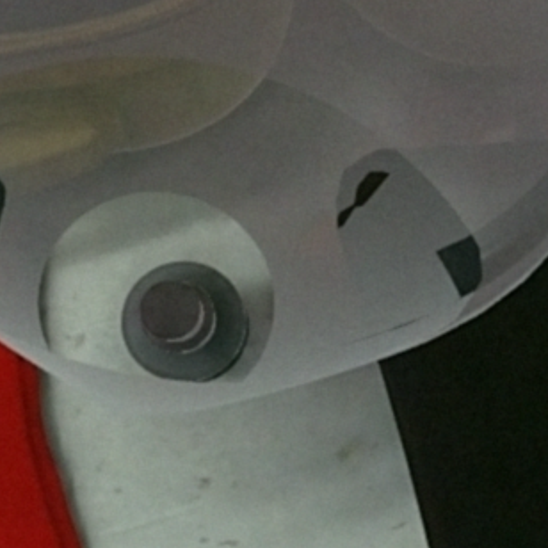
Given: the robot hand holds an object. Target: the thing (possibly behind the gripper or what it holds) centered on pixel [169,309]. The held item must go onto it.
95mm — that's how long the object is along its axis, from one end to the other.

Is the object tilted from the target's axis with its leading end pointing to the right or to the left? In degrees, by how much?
Left, 10 degrees

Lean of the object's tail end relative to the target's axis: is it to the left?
No

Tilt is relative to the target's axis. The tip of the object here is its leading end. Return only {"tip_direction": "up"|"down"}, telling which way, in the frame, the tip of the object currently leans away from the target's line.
{"tip_direction": "down"}

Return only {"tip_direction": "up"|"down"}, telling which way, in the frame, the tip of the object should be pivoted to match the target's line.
{"tip_direction": "up"}

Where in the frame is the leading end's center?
(157, 298)

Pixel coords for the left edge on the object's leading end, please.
(38, 293)

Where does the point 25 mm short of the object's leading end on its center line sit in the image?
(162, 263)

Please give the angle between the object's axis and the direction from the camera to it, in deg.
14 degrees

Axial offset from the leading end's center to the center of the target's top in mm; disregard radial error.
Unclear from nearly end-on: about 22 to 37 mm. A side view would settle it.

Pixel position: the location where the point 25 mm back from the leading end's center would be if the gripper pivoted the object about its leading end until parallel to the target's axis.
(137, 281)

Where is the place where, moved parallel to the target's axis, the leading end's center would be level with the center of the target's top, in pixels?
(169, 309)
